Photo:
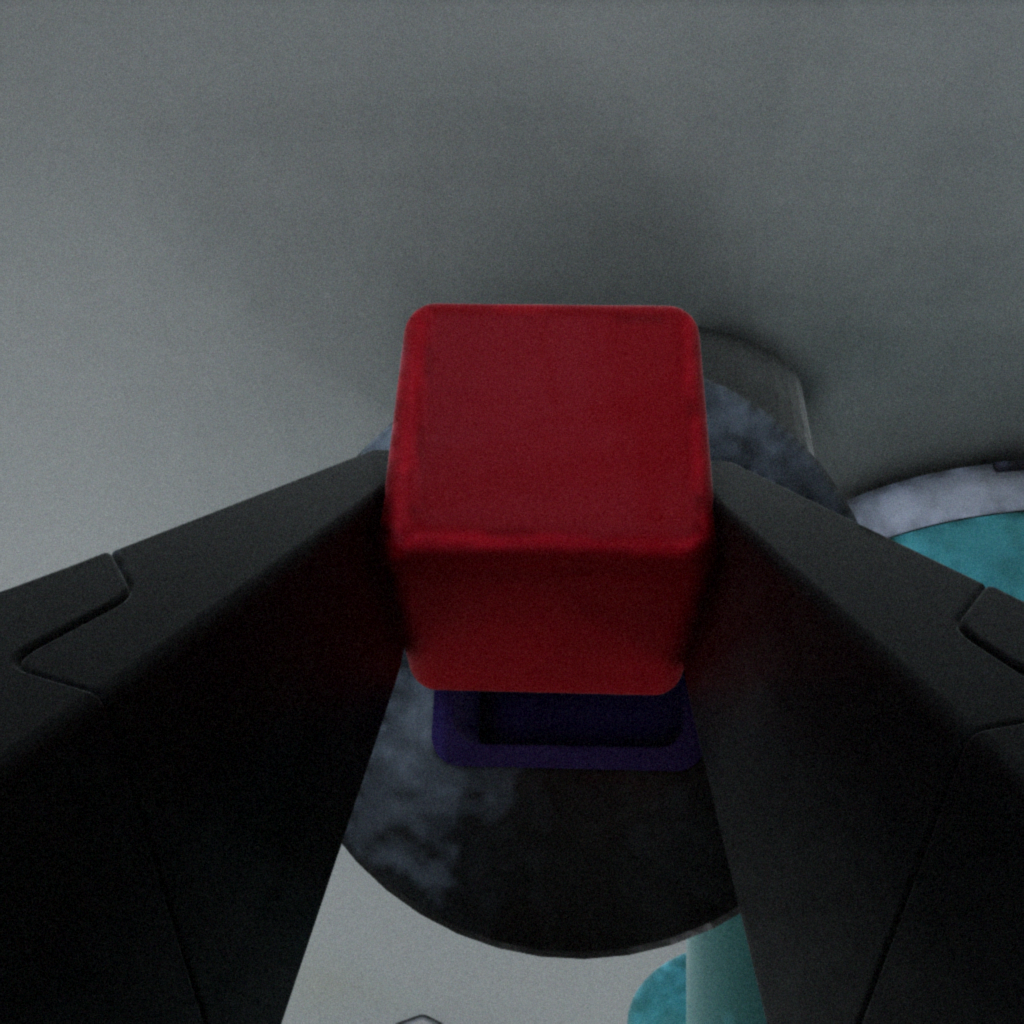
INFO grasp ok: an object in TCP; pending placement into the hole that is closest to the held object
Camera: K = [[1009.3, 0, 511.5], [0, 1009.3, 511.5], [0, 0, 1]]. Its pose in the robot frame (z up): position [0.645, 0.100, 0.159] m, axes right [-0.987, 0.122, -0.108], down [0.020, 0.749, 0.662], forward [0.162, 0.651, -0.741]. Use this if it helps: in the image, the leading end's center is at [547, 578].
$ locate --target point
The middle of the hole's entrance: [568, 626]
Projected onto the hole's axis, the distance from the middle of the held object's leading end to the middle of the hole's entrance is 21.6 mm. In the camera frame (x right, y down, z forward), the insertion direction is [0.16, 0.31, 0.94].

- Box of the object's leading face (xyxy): [413, 471, 677, 701]
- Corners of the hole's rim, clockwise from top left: [463, 517], [680, 513], [684, 748], [451, 743]
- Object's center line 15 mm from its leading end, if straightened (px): [524, 534]
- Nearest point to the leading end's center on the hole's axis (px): [544, 581]
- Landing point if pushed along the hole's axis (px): [570, 624]
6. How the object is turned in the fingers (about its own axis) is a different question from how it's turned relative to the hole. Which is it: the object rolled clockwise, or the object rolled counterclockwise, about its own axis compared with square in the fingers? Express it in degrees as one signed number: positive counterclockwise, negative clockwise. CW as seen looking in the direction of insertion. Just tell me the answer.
+1.2
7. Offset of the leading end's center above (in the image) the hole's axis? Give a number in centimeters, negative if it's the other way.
+0.03
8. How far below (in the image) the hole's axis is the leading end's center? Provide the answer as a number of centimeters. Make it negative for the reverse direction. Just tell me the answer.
-0.03
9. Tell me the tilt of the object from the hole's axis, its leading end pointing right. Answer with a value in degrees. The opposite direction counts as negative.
-7.7
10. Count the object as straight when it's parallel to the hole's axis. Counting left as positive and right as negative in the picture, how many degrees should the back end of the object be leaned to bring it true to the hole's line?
7.7°
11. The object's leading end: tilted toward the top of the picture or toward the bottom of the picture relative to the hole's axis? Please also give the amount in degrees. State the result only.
14.0° down
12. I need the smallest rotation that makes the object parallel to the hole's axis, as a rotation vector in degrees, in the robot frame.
[-14, 4, 6]
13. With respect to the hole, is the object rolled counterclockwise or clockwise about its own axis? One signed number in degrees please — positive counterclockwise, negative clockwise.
+1.3
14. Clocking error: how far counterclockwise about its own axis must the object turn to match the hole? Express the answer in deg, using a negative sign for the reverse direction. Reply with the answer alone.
-1.3
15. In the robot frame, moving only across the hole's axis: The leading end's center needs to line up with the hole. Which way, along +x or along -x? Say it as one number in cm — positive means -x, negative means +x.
-0.03
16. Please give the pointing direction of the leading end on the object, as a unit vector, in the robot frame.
[0.13, 0.95, -0.27]
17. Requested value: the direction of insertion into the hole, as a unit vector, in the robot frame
[0.00, 0.86, -0.50]
